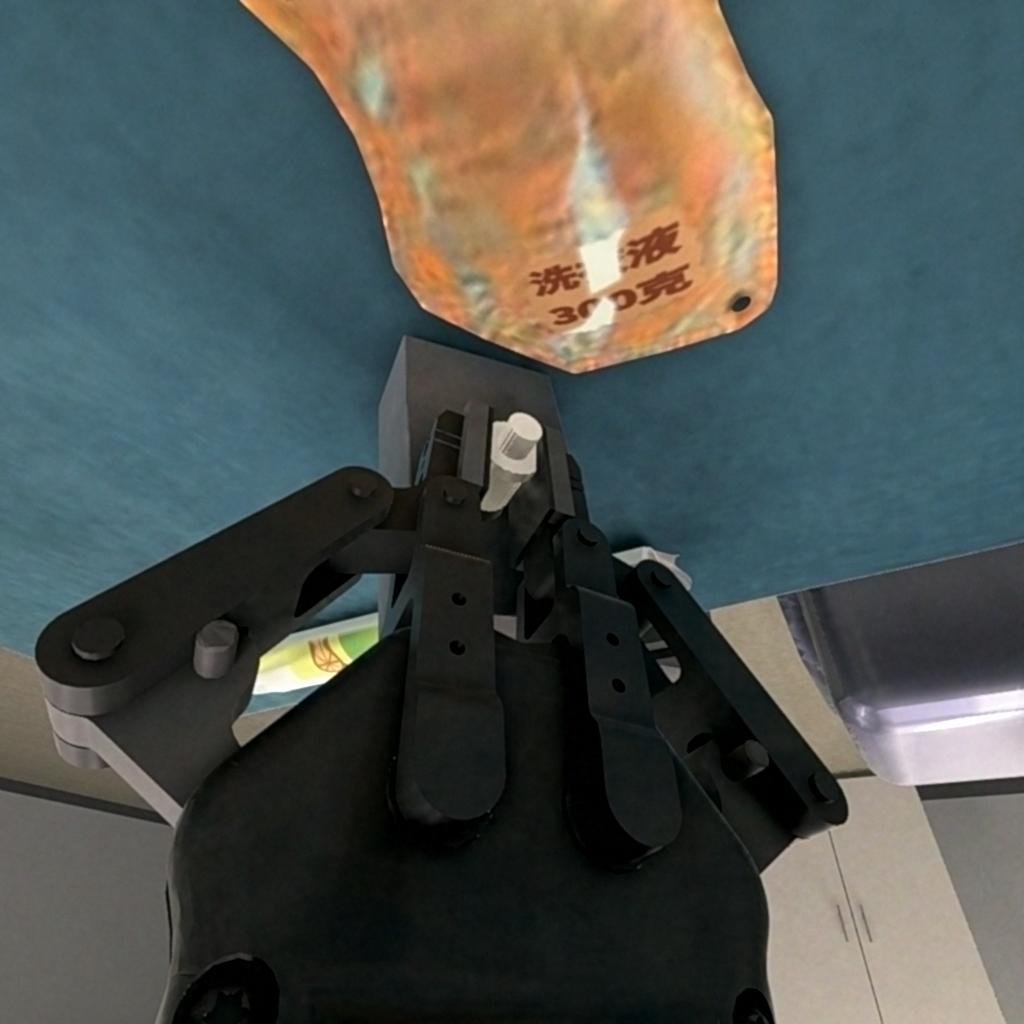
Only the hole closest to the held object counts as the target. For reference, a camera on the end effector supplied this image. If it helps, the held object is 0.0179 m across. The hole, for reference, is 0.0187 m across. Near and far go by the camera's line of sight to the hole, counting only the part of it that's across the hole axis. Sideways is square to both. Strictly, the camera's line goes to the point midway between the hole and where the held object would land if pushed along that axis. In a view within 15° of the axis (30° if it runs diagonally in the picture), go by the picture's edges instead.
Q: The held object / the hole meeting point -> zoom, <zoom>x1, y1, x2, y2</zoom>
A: <zoom>420, 410, 580, 570</zoom>
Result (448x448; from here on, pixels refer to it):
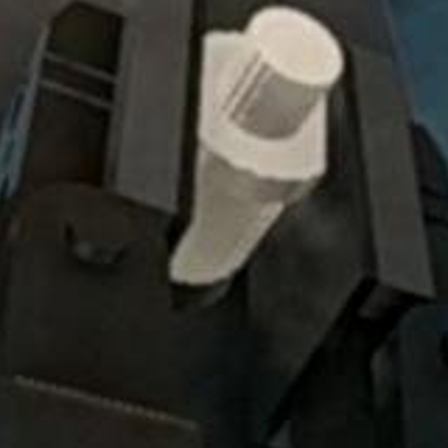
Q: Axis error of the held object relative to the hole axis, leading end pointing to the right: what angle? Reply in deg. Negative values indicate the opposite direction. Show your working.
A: Leading end at (177, 227)
20 mm back along its center line: (259, 102)
If it were straight, that would be at (259, 101)
The difference has a component of 0.7 px to the right
At about 10.74 px/mm, that's 0.7 / 10.74 = 0.1 mm
Its back end leans asin(0.1 / 20) = 0° that way
Final answer: 0
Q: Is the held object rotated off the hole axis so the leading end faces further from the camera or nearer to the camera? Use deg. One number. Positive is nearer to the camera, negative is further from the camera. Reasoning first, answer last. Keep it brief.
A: If it were straight, the held object would be seen about 45° from end-on
It's seen about 44° from end-on
Its back end leans 45 - 44 = 1° nearer to the camera, so its leading end points further from the camera
Final answer: -1
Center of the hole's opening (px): (151, 237)
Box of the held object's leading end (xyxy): [109, 170, 243, 287]
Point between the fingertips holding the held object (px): (229, 126)
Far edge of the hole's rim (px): (185, 184)
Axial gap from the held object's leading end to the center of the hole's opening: 3.2 mm
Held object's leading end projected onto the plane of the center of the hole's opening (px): (165, 245)
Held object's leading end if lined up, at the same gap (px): (163, 218)
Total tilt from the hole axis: 0°
